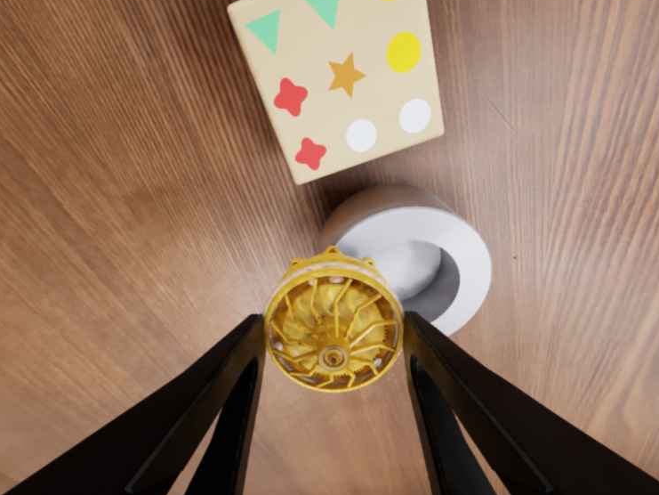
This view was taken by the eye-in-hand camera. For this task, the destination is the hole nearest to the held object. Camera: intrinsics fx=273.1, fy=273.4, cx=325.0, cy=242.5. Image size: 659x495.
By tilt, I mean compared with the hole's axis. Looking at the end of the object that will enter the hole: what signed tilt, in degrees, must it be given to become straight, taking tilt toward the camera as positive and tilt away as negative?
10.5°
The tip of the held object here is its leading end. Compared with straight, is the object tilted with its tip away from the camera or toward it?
It's tilted with its tip away from the camera.
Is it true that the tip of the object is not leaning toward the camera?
Yes
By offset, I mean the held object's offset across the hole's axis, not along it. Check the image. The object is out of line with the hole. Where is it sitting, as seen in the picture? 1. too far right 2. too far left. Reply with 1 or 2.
2
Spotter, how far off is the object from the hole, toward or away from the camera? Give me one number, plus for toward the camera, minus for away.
+10.2 mm
